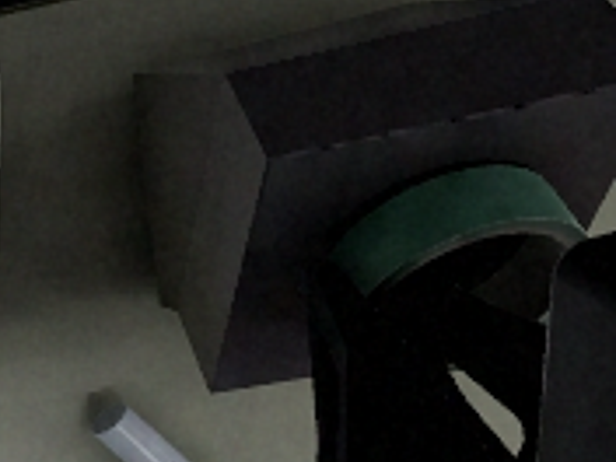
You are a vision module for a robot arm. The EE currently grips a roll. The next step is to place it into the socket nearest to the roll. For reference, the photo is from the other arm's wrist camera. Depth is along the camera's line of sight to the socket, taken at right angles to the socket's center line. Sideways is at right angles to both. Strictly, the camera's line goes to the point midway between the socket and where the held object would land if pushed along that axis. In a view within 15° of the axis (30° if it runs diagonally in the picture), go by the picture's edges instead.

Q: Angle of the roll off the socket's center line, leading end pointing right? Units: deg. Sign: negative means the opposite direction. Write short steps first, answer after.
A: Leading end at (430,252)
10 mm back along its center line: (450,283)
If it were straight, that would be at (448,283)
The difference has a component of 1.0 px right
At about 6.17 px/mm, that's 1.0 / 6.17 = 0.2 mm
Its back end leans asin(0.2 / 10) = 1° that way, so its leading end points left
Answer: -1
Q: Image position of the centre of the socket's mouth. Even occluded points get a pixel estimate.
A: (420,252)
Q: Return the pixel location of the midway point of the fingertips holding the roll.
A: (346,276)
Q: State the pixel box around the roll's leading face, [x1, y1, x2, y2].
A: [315, 164, 554, 328]
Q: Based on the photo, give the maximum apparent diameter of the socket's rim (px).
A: 273
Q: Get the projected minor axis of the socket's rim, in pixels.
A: 137
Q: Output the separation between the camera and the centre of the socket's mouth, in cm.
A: 34.3 cm
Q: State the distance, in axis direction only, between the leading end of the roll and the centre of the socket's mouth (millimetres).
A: 3.2
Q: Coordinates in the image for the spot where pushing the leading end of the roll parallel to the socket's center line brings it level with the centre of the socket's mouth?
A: (424,242)
